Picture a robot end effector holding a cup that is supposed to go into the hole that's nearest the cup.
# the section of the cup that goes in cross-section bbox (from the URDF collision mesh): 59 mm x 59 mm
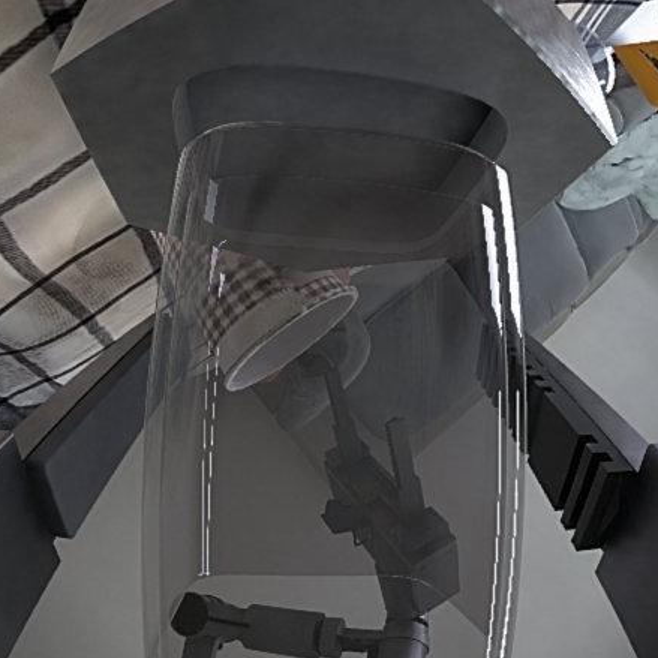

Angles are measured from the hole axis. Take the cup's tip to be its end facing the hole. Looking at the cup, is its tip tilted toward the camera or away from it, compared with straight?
toward
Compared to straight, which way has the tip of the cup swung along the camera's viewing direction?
Toward the camera
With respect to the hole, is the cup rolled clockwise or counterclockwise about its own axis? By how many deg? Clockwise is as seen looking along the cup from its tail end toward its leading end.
1 deg counterclockwise
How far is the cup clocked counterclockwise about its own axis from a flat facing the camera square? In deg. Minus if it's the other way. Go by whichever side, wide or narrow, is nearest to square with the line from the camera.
-7
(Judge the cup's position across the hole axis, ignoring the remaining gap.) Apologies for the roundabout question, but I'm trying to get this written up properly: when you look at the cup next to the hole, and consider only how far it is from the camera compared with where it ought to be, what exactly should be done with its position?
Move it farther from the camera
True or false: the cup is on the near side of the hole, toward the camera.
True
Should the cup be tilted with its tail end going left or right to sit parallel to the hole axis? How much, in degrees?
0 deg
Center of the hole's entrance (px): (330, 174)
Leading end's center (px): (335, 202)
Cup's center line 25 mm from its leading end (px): (331, 318)
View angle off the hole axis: 56 deg
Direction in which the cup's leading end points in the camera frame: [0.03, -1.00, 0.09]
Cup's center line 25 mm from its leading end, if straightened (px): (330, 316)
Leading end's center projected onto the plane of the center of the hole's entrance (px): (336, 171)
